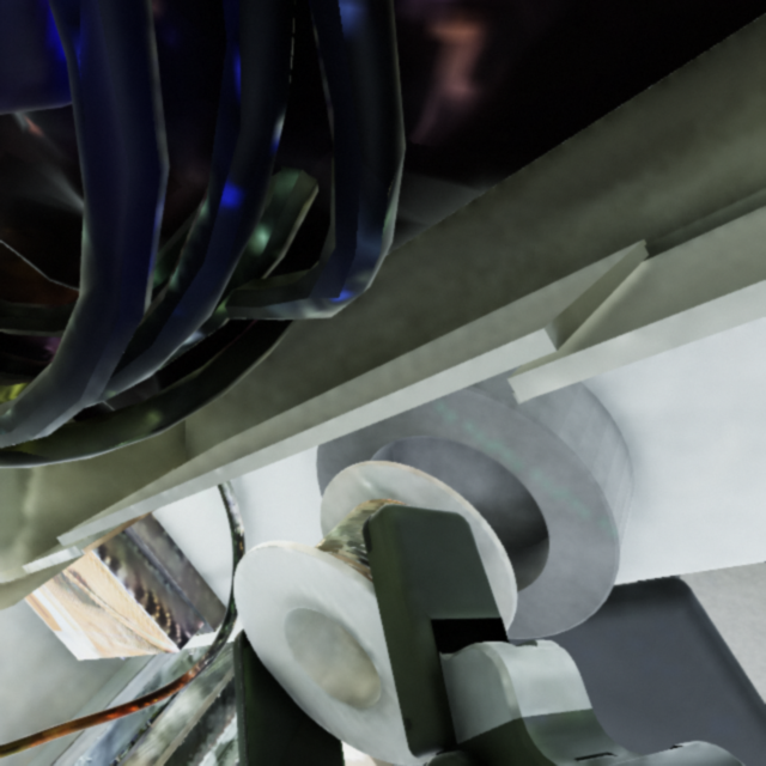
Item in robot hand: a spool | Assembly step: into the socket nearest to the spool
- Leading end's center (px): [411, 556]
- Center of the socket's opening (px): [448, 520]
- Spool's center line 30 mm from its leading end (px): [333, 654]
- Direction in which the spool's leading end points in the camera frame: [0.54, -0.40, 0.74]
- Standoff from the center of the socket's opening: 20.1 mm
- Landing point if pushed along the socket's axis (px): [445, 503]

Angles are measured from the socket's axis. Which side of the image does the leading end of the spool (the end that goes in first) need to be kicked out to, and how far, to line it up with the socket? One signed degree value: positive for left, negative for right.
6°

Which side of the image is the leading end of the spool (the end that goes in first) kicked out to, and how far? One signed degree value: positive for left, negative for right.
-6°

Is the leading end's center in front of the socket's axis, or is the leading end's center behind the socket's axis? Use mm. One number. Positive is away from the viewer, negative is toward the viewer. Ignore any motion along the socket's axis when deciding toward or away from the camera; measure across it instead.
-4.8

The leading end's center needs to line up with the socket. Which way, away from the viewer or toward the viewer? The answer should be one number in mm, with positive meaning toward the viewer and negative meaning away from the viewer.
-4.8

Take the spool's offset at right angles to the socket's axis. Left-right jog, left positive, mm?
-3.1 mm

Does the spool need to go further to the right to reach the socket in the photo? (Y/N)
Y
